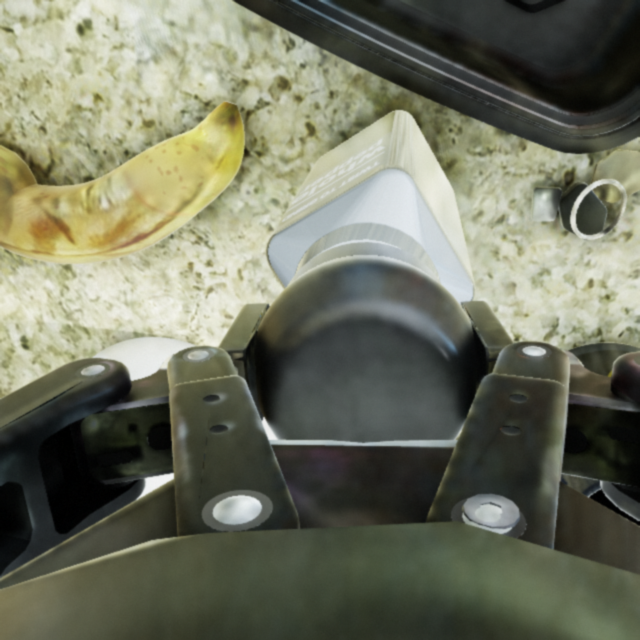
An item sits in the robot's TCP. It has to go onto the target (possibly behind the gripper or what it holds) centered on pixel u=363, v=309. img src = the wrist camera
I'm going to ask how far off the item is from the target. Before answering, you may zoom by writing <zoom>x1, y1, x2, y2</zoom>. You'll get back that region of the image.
<zoom>220, 170, 530, 480</zoom>
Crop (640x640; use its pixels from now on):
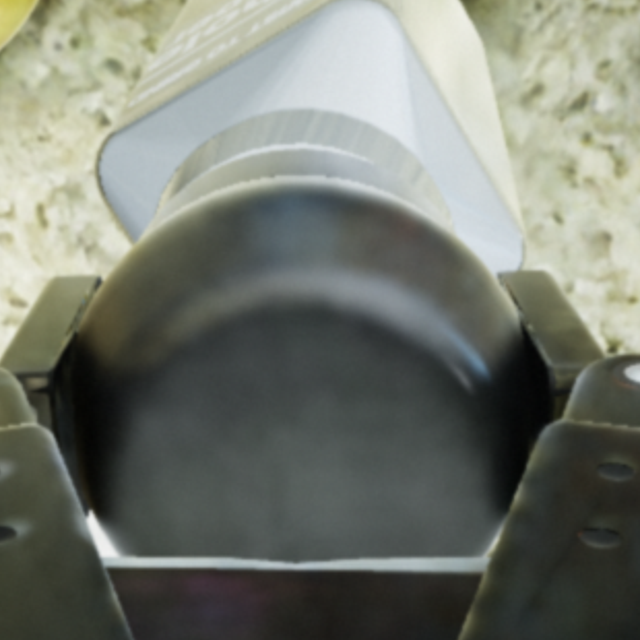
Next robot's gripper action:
Swing the item's back end 4° to the left and 6° further from the camera, pivoting on its leading end. Shift the item 0.8 mm to the left and 1.7 mm nearer to the camera. Then guide it straight on.
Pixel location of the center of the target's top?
[296, 288]
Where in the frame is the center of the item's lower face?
[297, 319]
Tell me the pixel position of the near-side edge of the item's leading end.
[322, 147]
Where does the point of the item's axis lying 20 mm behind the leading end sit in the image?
[298, 384]
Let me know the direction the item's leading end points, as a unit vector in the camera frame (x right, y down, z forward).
[0.06, -0.38, 0.92]
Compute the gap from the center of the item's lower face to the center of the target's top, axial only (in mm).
5.7
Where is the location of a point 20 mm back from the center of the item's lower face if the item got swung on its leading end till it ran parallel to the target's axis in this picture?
[285, 398]
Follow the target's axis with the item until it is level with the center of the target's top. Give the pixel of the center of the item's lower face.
[300, 299]
